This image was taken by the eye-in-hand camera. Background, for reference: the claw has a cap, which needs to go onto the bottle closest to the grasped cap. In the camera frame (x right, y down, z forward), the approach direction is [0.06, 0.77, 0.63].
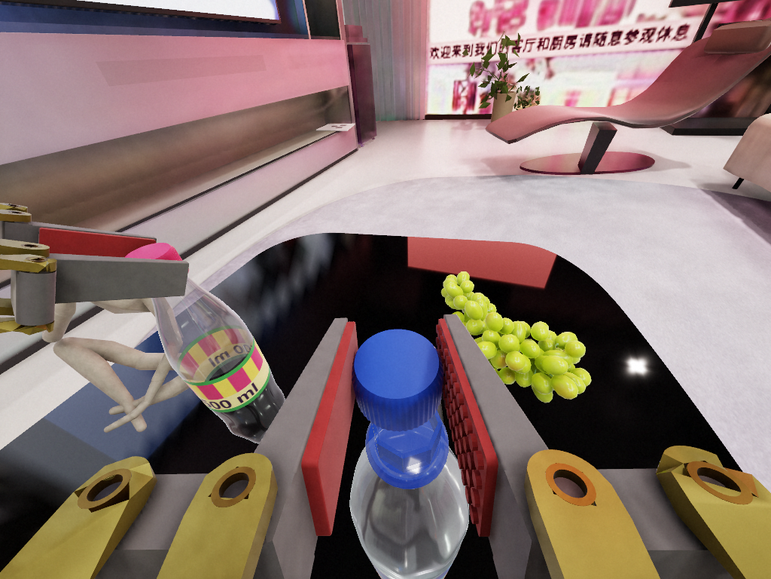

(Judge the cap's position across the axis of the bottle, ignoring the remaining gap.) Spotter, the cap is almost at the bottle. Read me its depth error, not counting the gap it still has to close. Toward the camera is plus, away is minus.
-7.7 mm
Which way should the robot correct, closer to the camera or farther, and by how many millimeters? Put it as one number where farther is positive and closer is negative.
-7.7 mm
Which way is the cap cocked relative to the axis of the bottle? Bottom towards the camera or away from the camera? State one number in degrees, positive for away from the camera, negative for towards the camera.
-1
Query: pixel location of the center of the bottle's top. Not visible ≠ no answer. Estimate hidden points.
(405, 419)
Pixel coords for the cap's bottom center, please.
(398, 388)
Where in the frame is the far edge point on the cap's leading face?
(396, 354)
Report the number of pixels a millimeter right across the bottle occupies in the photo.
2.9
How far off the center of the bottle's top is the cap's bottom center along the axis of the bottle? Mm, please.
7.2 mm
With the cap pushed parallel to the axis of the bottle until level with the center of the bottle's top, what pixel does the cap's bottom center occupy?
(399, 399)
